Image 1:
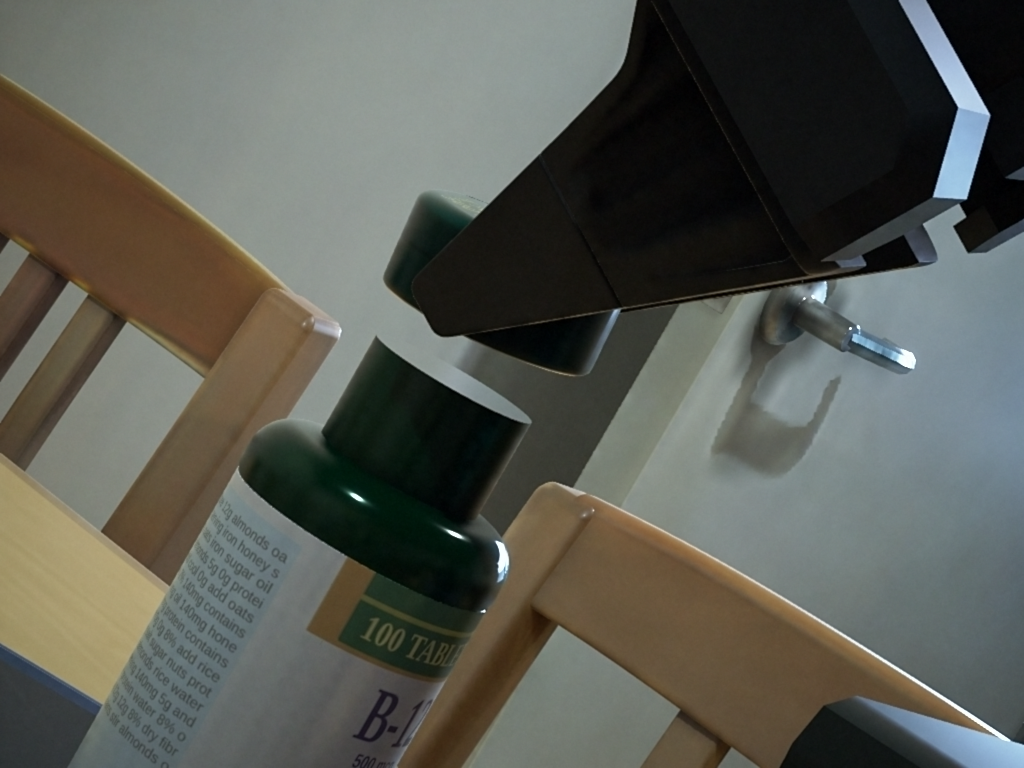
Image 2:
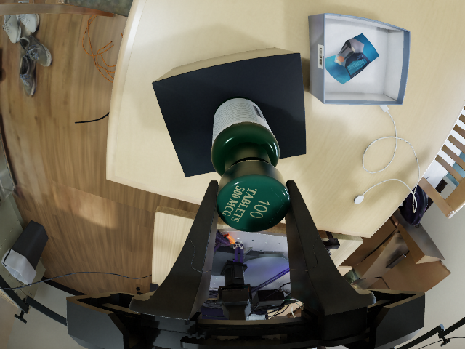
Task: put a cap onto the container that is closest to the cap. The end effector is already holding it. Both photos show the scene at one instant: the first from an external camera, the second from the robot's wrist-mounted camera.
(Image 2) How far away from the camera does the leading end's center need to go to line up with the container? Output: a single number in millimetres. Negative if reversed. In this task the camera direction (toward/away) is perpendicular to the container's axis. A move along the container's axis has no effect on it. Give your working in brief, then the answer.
Image 2: leading end at [251, 188], container at [250, 177]
Image 1: leading end at [485, 327], container at [454, 378]
Let g be the gap along the axis, d the offset away from image 2's camera, and s the offset to the right in image 2
s ≈ -0.4 mm
In image 2 it looks 6.6 mm out along the axis: 0.61 g + 0.79 d = 6.6
In image 1 it looks 10.3 mm out along the axis: 0.99 g + 0.11 s = 10.3
Solving: g = 10.4 mm, d = 0.3 mm
Answer: -0.3
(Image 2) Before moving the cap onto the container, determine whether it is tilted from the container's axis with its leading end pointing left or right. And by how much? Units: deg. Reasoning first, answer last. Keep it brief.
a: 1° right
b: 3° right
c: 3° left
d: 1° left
Leading end at [251, 188]
10 mm back along its center line: [252, 199]
If it were straight, that would be at [254, 200]
The difference has a component of 1.1 px left
At about 1.79 px/mm, that's 1.1 / 1.79 = 0.6 mm
Its back end leans asin(0.6 / 10) = 3° that way, so its leading end points right
Answer: b
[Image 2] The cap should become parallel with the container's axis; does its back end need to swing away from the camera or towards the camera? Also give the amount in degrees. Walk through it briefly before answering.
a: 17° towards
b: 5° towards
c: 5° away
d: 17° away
Leading end at [251, 188]
10 mm back along its center line: [252, 199]
If it were straight, that would be at [254, 200]
The difference has a component of 1.1 px towards the camera
At about 1.3 px/mm, that's 1.1 / 1.3 = 0.8 mm
Its back end leans asin(0.8 / 10) = 5° that way, so its leading end points away from the camera
Answer: c
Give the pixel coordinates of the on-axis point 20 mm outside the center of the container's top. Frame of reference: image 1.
[511, 278]
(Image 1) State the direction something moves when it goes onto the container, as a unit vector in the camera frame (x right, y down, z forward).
[-0.50, 0.86, 0.11]
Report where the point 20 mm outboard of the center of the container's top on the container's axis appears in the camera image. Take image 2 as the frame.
[254, 199]
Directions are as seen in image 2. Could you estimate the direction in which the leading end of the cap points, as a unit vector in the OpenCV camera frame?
[0.03, -0.53, 0.85]
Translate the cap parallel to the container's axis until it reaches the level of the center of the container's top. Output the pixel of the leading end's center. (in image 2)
[249, 178]
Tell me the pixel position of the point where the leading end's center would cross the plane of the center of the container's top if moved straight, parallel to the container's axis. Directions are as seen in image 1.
[455, 379]
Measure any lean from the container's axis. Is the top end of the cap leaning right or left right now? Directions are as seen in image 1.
Left
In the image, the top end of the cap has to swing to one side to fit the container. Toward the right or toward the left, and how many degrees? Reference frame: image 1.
Toward the right, 5°
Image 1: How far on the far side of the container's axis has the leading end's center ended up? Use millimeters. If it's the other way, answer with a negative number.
-0.4
